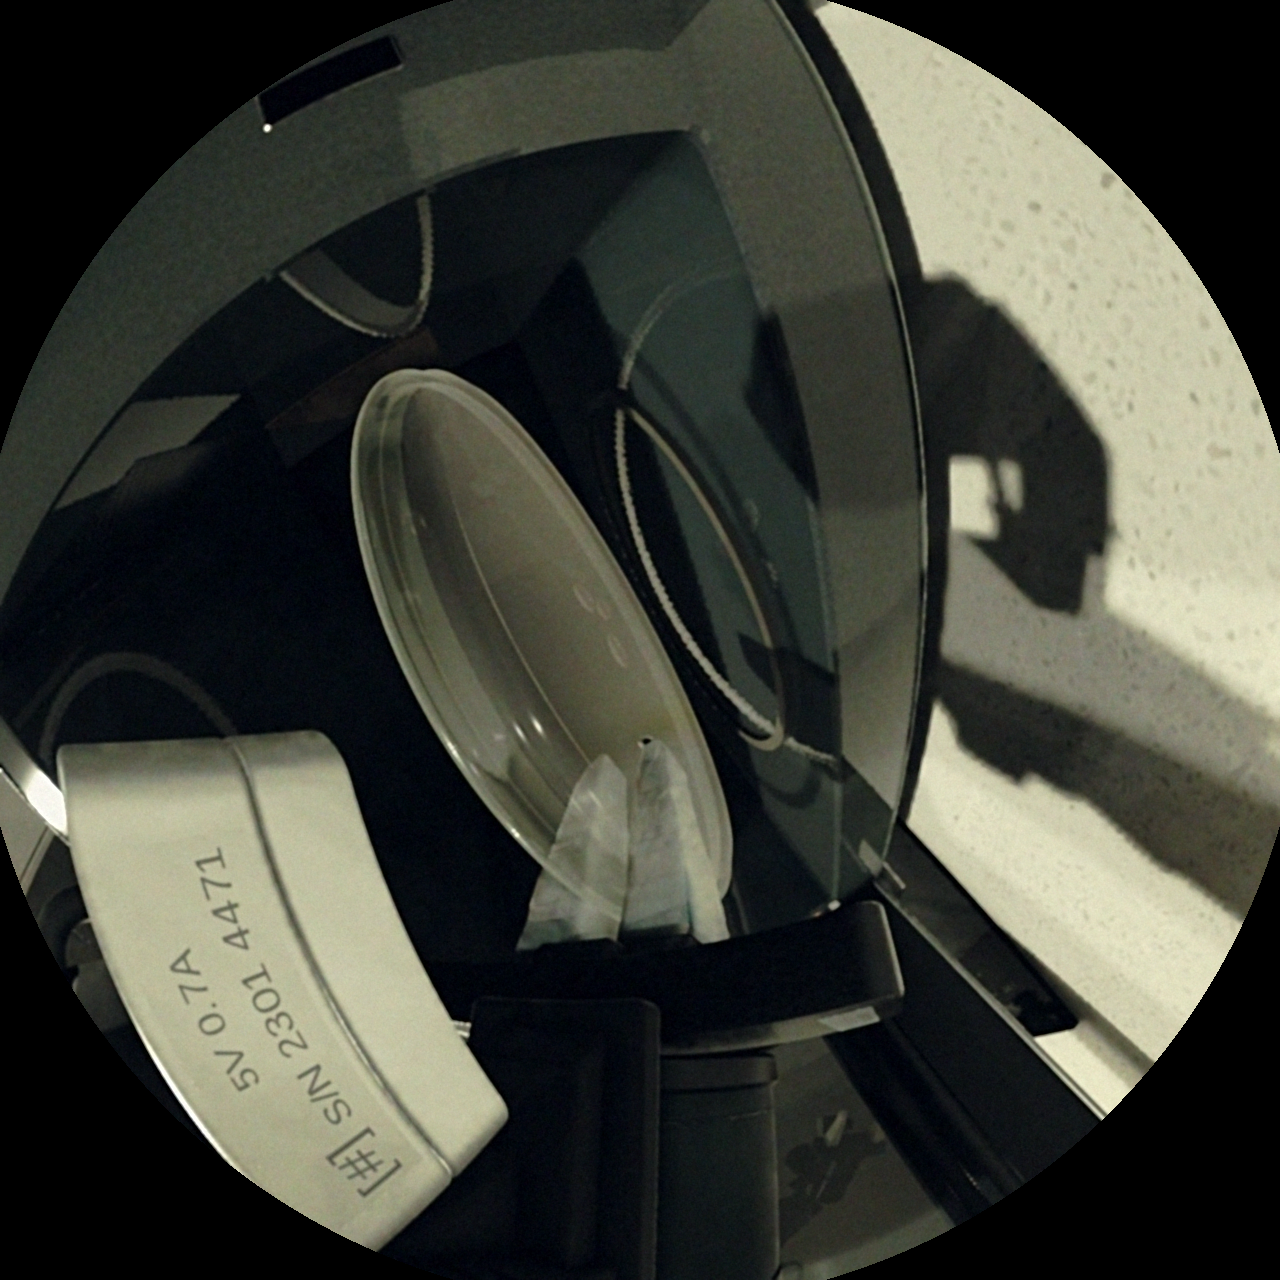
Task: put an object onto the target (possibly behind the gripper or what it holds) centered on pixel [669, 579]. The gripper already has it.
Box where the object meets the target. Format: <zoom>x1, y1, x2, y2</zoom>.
<zoom>310, 310, 1030, 1030</zoom>
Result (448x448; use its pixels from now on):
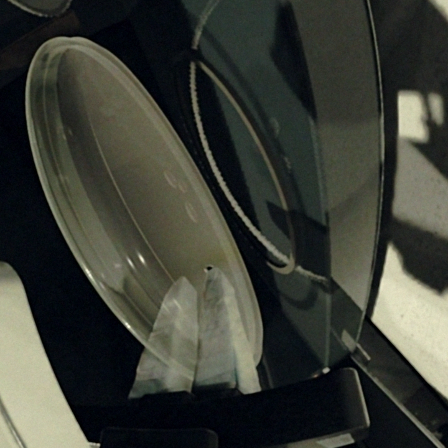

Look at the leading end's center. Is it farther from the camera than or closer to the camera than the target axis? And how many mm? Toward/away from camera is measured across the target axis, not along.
Unclear from this view: probably between 11.0 mm closer and 5.0 mm farther. I'd look again from closer, or from another side.

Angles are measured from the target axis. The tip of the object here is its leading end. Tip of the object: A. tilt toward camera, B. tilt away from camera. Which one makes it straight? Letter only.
B

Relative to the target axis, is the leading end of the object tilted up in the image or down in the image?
up

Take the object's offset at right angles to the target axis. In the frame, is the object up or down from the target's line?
It's down from the line in the frame.

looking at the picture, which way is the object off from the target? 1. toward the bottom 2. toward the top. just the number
1

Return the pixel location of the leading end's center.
(188, 188)

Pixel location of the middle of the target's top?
(223, 167)

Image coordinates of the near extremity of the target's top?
(262, 146)

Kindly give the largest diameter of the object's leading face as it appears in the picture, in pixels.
357 px

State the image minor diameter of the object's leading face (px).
83 px

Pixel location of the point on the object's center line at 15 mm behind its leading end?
(171, 197)

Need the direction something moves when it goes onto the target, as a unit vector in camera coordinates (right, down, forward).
[0.88, -0.46, 0.10]

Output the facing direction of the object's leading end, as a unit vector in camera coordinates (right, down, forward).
[0.87, -0.47, -0.14]

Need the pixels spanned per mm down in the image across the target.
1.3

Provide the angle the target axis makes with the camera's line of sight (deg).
77.5 degrees

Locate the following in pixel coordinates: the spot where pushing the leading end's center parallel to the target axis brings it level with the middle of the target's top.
(224, 169)

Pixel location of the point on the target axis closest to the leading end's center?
(187, 186)
